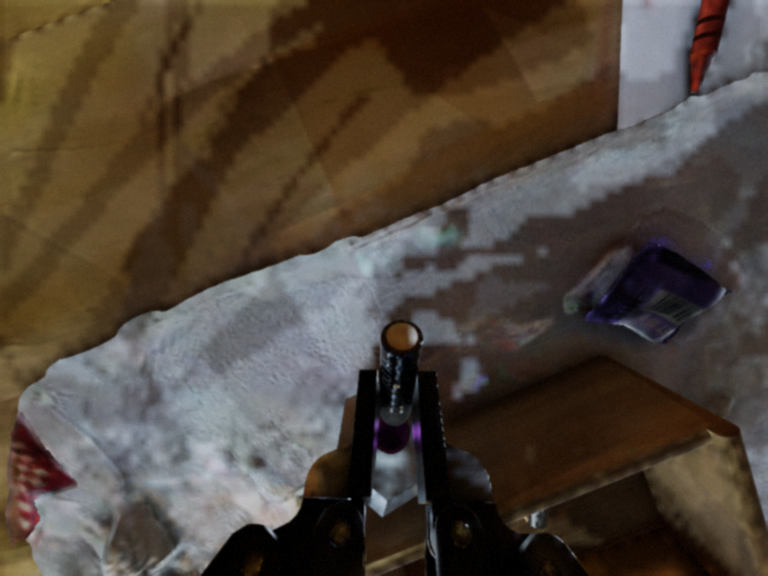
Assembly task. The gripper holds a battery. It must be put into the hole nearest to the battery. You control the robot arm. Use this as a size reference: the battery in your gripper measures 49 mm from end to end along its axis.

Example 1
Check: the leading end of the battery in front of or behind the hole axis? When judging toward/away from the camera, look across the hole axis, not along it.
Behind
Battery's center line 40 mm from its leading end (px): (404,355)
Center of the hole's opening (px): (390,430)
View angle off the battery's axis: 24°
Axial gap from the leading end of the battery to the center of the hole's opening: 16.5 mm
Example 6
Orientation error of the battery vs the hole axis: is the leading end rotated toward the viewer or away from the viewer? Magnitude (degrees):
Away, 1°
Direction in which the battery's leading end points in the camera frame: [-0.05, 0.75, 0.66]
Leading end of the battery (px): (394,410)
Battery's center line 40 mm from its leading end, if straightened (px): (406,354)
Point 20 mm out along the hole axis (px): (394,410)
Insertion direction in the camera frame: [-0.07, 0.76, 0.65]
